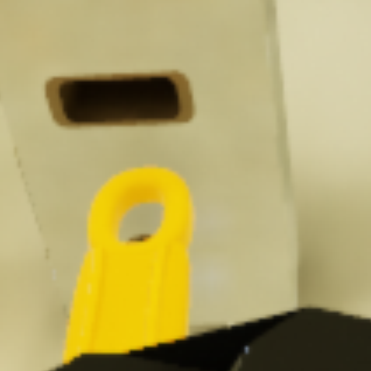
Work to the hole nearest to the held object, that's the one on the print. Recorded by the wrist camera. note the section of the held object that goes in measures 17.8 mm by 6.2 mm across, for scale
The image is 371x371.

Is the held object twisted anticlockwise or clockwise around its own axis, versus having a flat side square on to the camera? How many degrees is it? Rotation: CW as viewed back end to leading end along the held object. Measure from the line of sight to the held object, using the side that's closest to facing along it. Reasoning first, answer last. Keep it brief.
Across its leading end, its midline runs from x=119, y=179 to x=173, y=173
Square to the camera, that would run from x=119, y=173 to x=174, y=179
So it's rolled about 17° anticlockwise
Answer: 17° anticlockwise

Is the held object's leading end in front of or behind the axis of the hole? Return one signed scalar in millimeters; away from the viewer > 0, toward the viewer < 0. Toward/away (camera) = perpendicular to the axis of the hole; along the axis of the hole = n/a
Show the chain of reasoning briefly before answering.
Leading end at x=146, y=176, hole at x=119, y=100
Gap along the axis ≈ 22.4 mm
Pushed straight in, it lands at x=157, y=88
Its miss has a component of 16.5 px toward the viewer
Scale that way ≈ 3.73 px/mm
Offset = 16.5 / 3.73 = 4.4 mm
Answer: -4.4

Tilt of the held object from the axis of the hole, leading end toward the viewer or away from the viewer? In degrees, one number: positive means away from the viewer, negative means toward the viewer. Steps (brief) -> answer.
If it were straight, the held object would be seen about 48° from end-on
It's seen about 42° from end-on
Its back end leans 48 - 42 = 6° toward the viewer, so its leading end points away from the viewer
Answer: 6

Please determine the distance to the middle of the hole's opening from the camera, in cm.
25.2 cm
